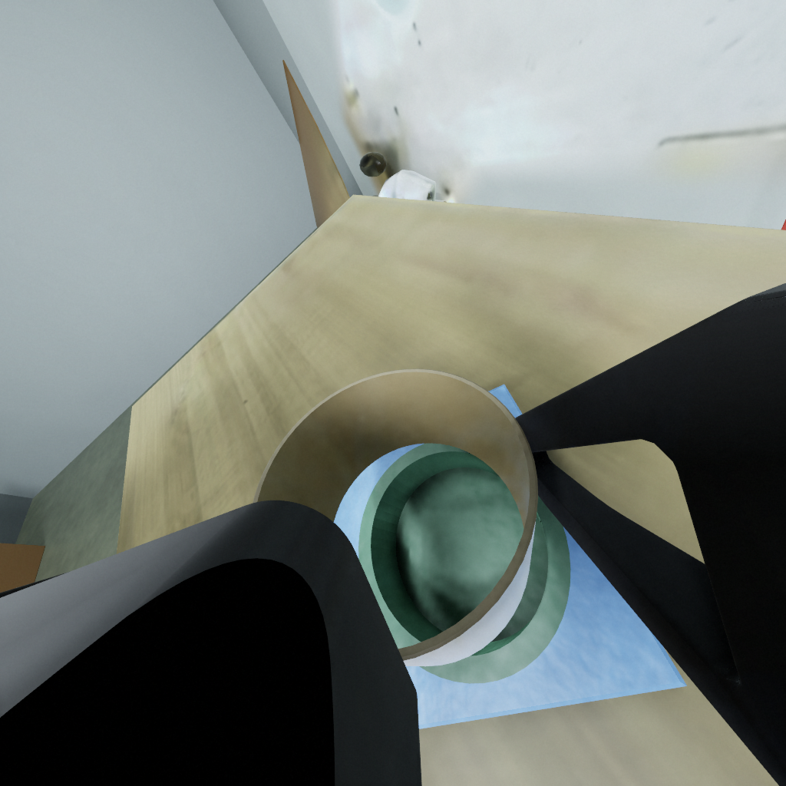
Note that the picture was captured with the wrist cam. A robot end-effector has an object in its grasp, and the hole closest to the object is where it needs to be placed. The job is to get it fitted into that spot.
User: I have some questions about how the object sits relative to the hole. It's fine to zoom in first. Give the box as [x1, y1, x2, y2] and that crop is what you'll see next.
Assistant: [290, 360, 690, 760]
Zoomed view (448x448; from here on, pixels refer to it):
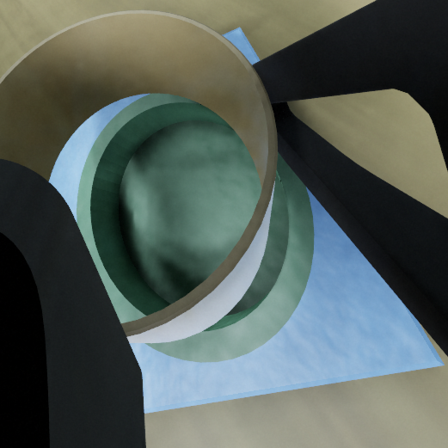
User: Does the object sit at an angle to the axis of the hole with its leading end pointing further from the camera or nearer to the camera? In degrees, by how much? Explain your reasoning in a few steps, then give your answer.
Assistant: Leading end at (144, 186)
30 mm back along its center line: (119, 150)
If it were straight, that would be at (104, 171)
The difference has a component of 6.9 px nearer to the camera
At about 3.07 px/mm, that's 6.9 / 3.07 = 2.2 mm
Its tail end leans asin(2.2 / 30) = 4° that way, so its leading end points further from the camera
=> Further, 4°
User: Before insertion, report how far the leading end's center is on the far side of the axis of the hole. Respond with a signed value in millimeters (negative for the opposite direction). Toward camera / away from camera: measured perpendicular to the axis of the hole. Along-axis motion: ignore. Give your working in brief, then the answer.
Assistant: Leading end at (144, 186), hole at (176, 197)
Gap along the axis ≈ 25.4 mm
Pushed straight in, it lands at (167, 194)
Its miss has a component of 9.6 px further from the camera
Scale that way ≈ 2.42 px/mm
Offset = 9.6 / 2.42 = 4.0 mm
=> +4.0
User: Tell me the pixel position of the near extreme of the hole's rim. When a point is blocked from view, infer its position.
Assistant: (288, 238)
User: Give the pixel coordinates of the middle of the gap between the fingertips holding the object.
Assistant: (119, 140)
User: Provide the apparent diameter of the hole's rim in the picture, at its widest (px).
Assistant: 231 px
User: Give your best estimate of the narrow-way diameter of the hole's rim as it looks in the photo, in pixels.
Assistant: 195 px
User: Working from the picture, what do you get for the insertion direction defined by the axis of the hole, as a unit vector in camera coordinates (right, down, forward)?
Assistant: [0.45, 0.49, 0.75]
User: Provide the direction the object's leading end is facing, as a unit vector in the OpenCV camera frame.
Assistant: [0.30, 0.67, 0.68]
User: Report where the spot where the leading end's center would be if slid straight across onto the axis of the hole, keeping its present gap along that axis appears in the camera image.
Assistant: (154, 190)
